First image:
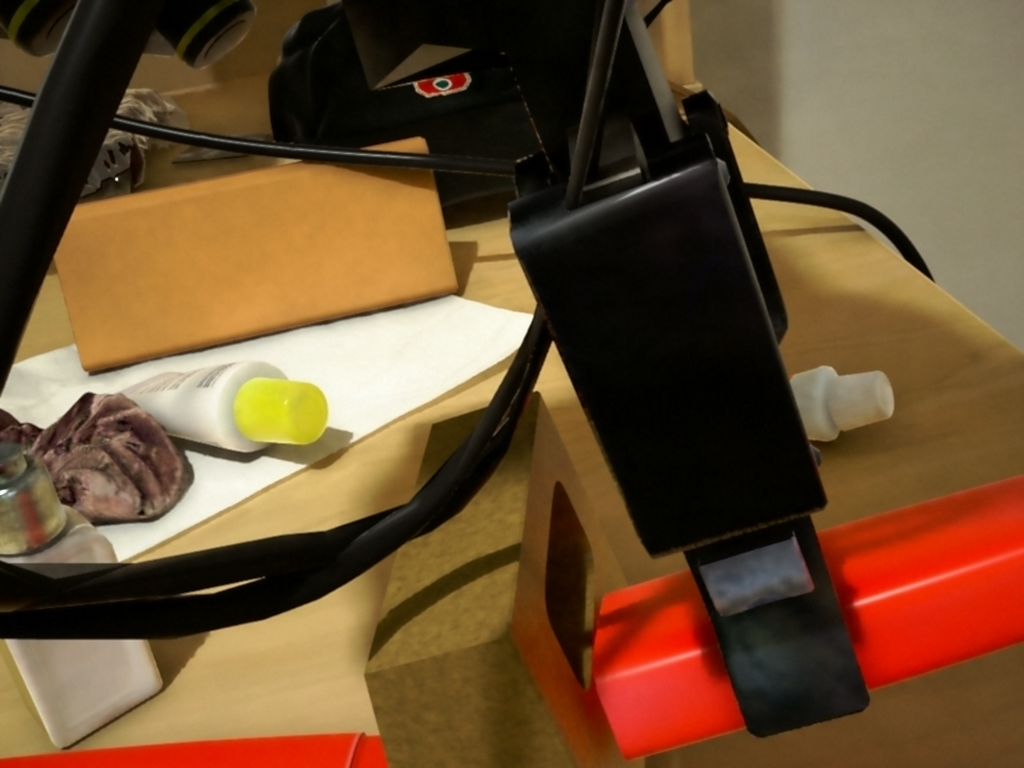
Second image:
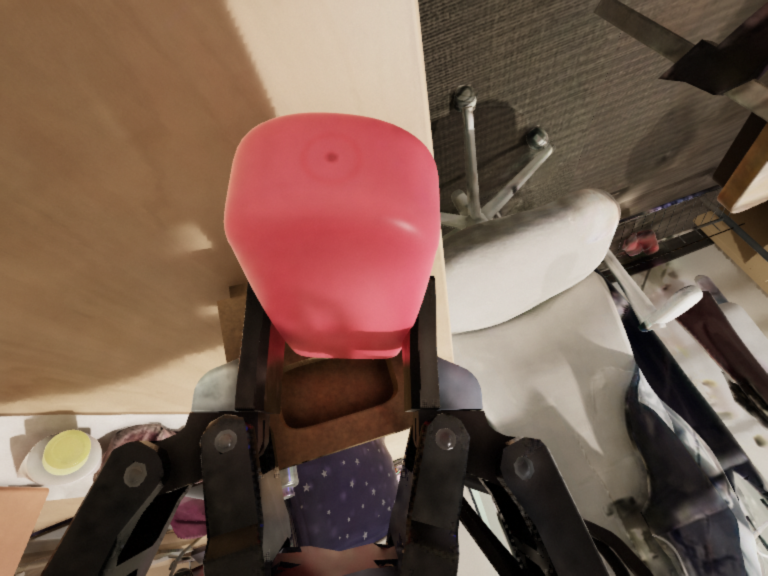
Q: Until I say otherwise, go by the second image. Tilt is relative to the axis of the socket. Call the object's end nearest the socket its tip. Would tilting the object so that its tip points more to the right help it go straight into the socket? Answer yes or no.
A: no

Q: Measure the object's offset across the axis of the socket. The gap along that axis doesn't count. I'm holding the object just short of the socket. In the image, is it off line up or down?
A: up

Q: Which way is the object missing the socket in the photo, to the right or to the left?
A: It's missing it to the right.

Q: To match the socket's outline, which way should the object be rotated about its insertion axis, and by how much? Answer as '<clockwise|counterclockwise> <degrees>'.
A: counterclockwise 17

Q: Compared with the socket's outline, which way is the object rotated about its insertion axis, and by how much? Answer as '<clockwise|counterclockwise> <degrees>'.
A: clockwise 17
